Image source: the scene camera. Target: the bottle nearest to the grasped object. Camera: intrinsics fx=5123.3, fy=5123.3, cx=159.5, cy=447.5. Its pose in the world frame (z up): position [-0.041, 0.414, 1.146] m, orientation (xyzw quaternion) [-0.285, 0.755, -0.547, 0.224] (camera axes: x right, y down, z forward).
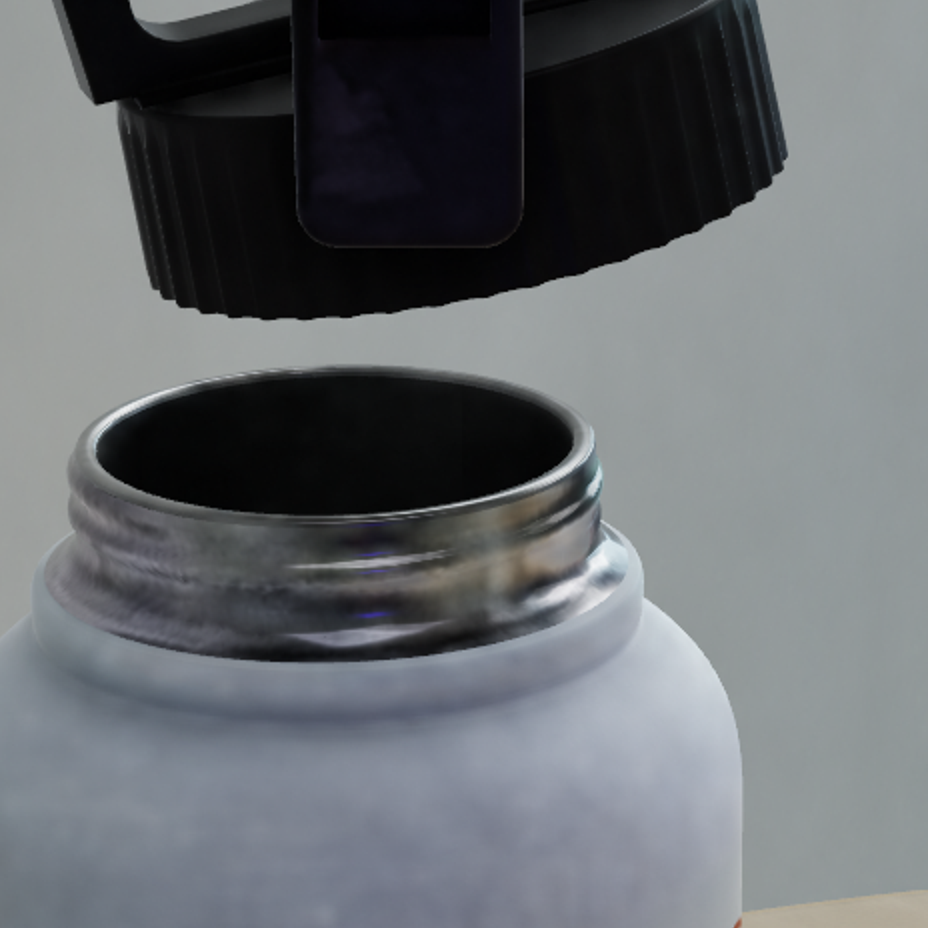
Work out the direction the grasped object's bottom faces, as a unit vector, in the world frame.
[-0.14, -0.11, -0.98]
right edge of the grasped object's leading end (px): (788, 152)
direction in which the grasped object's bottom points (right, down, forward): [0.21, 0.94, 0.29]
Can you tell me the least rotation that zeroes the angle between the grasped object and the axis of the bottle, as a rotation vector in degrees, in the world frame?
[7, -8, 0]
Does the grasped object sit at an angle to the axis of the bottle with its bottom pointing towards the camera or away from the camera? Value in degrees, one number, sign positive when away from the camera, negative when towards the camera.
0
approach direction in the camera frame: [0.03, 0.95, 0.30]
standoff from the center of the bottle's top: 28.8 mm
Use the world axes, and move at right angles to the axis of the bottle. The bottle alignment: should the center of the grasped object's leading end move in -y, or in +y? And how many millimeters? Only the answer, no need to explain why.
-y, 1.0 mm
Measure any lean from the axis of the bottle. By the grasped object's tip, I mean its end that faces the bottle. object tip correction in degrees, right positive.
-10
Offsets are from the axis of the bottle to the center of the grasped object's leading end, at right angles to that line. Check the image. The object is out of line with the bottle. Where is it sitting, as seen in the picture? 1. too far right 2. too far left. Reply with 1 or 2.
1
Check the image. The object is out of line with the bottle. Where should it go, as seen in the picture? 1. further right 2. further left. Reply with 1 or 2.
2
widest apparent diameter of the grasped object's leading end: 649 px
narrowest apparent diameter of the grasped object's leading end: 164 px
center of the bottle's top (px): (333, 436)
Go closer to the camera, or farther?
Farther.
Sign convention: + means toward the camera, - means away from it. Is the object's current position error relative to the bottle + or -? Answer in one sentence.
The error is +.
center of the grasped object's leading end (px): (466, 214)
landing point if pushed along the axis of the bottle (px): (469, 473)
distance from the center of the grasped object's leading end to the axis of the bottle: 20.2 mm
